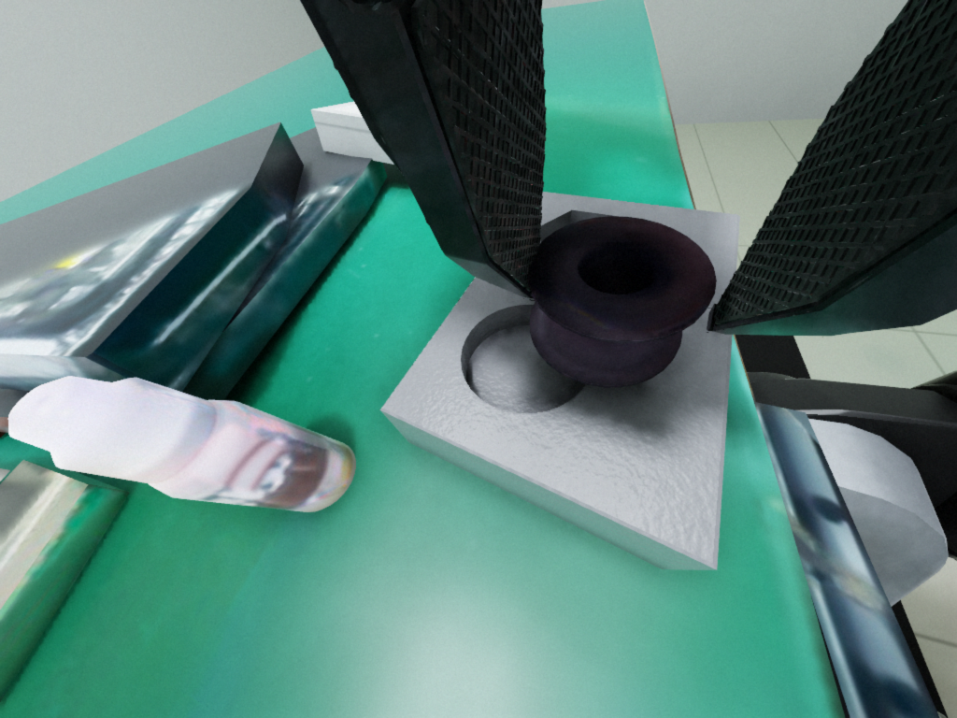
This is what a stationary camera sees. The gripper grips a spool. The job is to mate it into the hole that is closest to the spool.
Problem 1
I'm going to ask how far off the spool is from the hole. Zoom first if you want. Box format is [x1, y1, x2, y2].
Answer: [300, 90, 820, 610]
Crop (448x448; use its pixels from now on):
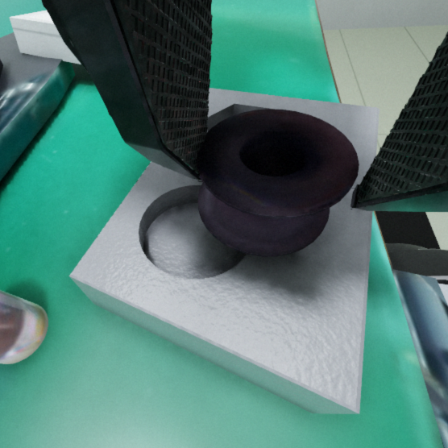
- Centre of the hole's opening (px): [194, 226]
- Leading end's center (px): [259, 201]
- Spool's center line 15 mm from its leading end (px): [273, 158]
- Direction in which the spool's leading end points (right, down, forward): [0.13, 0.55, 0.82]
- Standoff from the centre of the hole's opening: 0.0124 m
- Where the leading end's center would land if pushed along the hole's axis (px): [250, 228]
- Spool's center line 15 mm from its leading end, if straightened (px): [273, 157]
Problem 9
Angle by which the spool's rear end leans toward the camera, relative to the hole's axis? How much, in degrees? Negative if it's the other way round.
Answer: 1
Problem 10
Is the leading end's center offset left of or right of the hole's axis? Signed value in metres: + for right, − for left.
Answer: 0.0172
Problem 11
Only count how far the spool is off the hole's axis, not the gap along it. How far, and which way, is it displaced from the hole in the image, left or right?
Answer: 17.2 mm right
